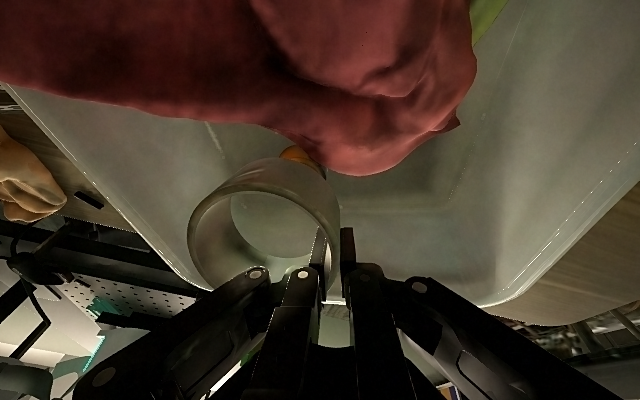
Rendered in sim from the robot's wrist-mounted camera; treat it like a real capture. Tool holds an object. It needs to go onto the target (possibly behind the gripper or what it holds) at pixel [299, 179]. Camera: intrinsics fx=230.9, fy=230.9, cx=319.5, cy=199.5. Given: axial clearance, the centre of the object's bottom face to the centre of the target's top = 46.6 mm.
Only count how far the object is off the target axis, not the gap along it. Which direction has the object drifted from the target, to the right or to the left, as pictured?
It has drifted to the left.
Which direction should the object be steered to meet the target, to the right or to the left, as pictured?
It should be steered to the right.
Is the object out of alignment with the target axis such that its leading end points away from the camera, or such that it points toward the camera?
away
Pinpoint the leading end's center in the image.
(281, 216)
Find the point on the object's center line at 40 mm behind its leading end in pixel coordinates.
(265, 251)
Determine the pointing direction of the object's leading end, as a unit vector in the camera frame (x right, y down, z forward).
[0.08, -0.44, 0.90]
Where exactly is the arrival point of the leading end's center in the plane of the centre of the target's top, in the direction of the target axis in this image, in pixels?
(293, 178)
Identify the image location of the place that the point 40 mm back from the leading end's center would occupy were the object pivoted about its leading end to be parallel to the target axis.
(266, 264)
